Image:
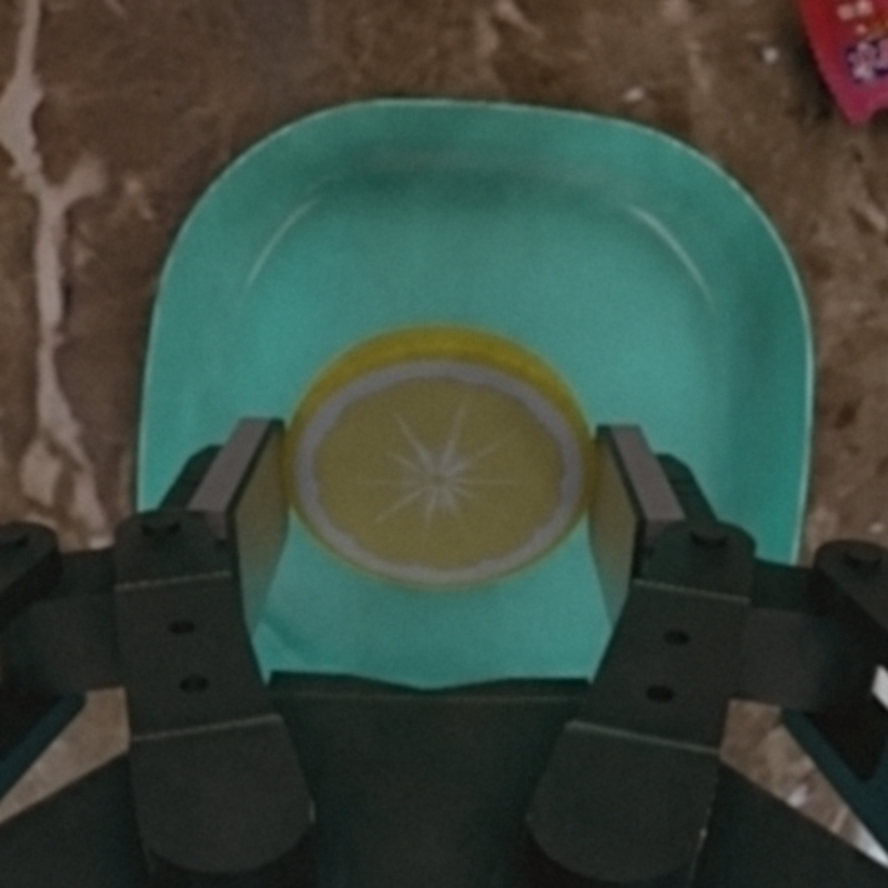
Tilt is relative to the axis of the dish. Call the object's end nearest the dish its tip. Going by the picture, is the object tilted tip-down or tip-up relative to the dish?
tip-up

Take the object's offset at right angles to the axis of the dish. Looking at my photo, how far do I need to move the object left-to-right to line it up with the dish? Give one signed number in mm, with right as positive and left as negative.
+7 mm

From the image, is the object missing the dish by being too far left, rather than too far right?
Yes

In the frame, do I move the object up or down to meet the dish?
up

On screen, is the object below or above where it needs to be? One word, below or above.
below
